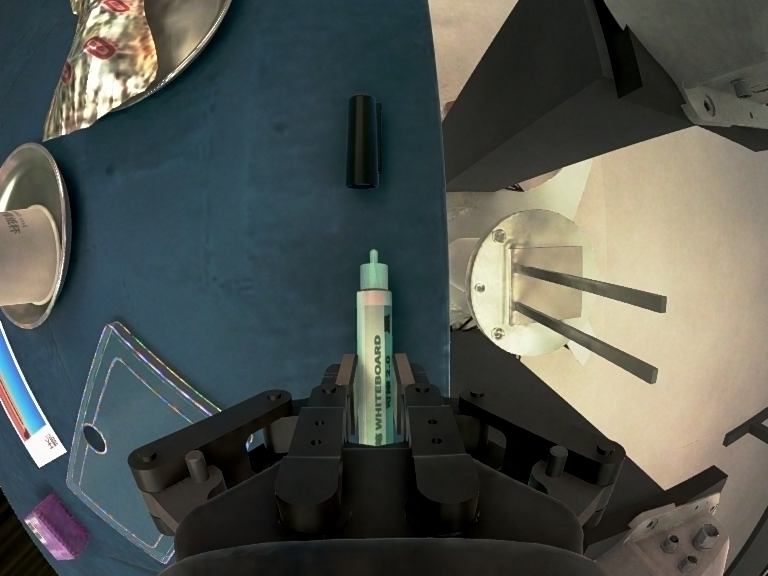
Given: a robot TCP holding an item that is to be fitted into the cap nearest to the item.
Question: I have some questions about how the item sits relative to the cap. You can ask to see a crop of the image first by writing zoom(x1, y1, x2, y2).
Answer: zoom(240, 140, 470, 370)
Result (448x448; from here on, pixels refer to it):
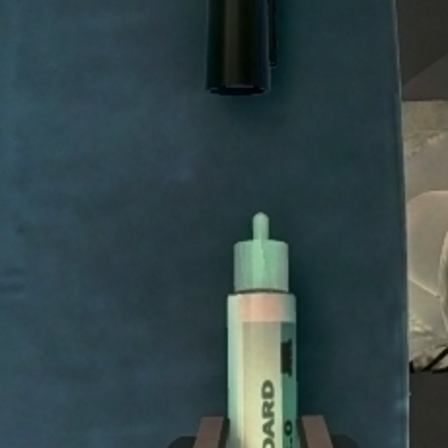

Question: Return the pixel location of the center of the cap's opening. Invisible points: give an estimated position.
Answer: (237, 91)

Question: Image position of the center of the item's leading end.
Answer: (260, 212)

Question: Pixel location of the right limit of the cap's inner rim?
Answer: (265, 90)

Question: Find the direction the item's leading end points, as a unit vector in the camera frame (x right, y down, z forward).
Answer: [-0.01, -0.99, 0.12]

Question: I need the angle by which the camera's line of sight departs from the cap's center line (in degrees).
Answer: 81°

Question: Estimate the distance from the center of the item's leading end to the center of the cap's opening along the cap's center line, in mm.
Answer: 30 mm

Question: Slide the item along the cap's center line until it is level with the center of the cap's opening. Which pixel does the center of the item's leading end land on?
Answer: (259, 88)

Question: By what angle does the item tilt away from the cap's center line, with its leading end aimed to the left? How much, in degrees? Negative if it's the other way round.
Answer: 0

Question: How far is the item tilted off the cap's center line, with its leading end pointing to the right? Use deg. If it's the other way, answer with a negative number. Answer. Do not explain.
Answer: 0

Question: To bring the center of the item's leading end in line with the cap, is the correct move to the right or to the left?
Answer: left

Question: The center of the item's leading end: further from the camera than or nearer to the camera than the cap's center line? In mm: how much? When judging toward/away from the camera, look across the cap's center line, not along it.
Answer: Hard to tell from this view: probably between 8 mm nearer and 6 mm further. I'd look again from closer, or from another side.

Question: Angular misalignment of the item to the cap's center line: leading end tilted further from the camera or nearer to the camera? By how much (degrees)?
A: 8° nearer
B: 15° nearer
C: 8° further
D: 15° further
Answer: D
